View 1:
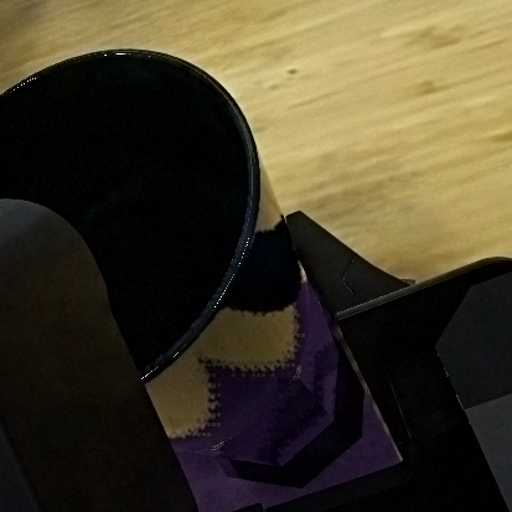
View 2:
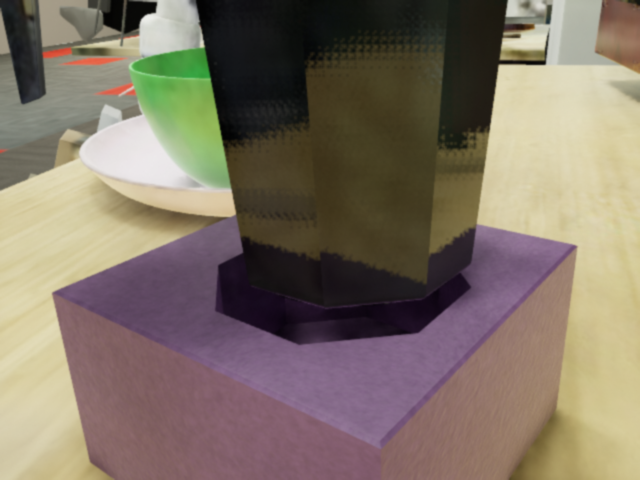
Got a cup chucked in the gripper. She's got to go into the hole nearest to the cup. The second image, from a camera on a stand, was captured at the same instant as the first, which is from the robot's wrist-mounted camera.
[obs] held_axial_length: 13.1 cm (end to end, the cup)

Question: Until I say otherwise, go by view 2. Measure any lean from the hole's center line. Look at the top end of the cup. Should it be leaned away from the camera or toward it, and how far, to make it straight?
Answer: Toward the camera, 3.4 degrees

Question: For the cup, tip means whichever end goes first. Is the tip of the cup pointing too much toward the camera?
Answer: Yes

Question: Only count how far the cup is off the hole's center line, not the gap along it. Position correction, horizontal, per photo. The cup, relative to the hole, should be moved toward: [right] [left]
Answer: Left

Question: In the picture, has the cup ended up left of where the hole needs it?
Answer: No

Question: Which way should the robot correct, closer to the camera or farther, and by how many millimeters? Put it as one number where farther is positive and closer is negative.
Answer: -3 mm

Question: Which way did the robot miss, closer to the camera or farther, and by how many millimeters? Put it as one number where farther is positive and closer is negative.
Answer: +3 mm

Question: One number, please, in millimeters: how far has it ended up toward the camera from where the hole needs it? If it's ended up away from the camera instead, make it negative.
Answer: -3 mm
